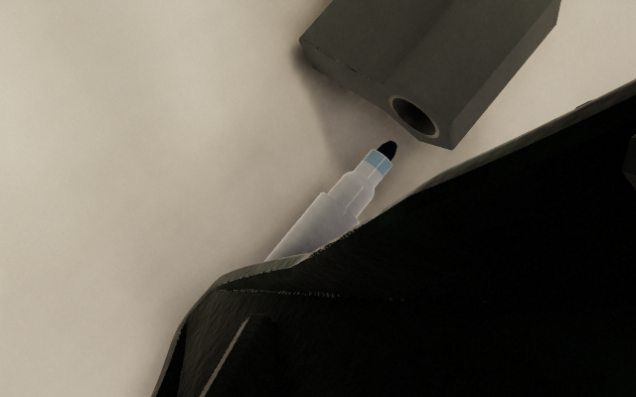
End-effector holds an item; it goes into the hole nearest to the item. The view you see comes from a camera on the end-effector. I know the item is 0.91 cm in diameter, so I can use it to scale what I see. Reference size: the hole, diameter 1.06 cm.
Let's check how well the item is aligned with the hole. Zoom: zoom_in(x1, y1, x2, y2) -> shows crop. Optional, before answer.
zoom_in(270, 40, 510, 280)
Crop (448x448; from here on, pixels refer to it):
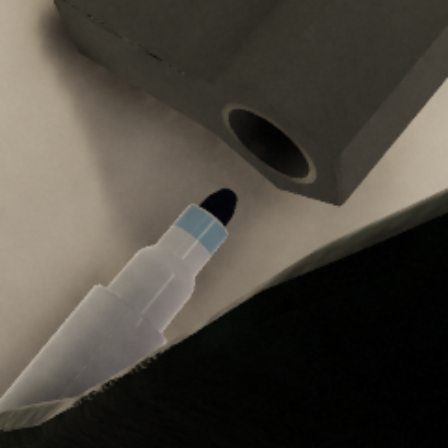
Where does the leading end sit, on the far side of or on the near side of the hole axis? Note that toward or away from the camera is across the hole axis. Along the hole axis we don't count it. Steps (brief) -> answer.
Leading end at (232, 191), hole at (268, 144)
Gap along the axis ≈ 7.2 mm
Pushed straight in, it lands at (276, 139)
Its miss has a component of 8.6 px to the near side
Scale that way ≈ 3.45 px/mm
Offset = 8.6 / 3.45 = 2.5 mm
Final answer: Near side
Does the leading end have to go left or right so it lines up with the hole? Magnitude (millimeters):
0.3 mm left
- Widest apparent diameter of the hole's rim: 101 px
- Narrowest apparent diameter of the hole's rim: 36 px
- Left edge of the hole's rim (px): (228, 112)
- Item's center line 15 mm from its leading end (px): (138, 304)
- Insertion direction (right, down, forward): [0.64, -0.76, 0.10]
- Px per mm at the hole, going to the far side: 3.4
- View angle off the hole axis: 70°
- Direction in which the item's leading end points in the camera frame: [0.64, -0.76, 0.10]
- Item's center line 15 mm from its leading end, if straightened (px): (138, 303)
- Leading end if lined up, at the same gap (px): (225, 195)
